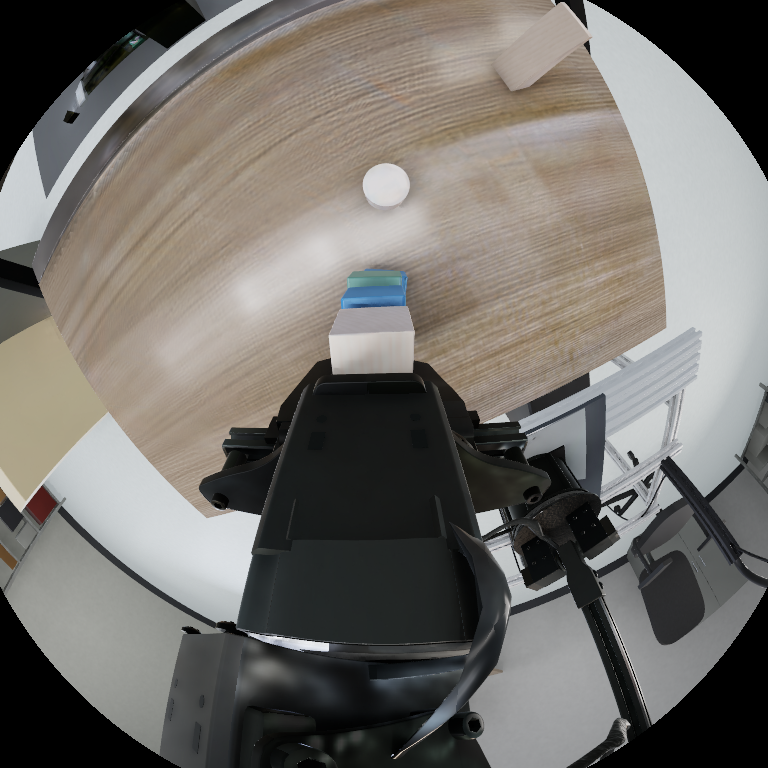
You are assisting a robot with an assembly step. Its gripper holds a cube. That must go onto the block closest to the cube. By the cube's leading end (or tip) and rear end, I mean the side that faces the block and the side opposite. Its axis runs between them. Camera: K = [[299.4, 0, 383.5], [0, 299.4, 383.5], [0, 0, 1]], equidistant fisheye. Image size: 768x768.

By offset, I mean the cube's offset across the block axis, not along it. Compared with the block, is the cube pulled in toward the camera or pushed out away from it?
Pushed out

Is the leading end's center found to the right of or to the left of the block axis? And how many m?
0.0001 m right

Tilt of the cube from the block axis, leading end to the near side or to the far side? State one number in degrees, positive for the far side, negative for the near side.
-4

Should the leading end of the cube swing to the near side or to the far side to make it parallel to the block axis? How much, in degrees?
4° to the far side

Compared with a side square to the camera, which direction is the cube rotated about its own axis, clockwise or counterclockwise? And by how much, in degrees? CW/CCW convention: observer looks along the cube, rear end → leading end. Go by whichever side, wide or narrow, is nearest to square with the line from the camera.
3° counterclockwise
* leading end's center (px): [375, 367]
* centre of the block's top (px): [375, 360]
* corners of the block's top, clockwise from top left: [339, 297], [406, 295], [405, 413], [349, 414]
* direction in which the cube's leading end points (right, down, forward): [-0.01, -0.53, 0.85]
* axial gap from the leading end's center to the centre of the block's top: 0.0046 m
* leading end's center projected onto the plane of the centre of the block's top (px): [375, 363]
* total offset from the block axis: 0.0021 m
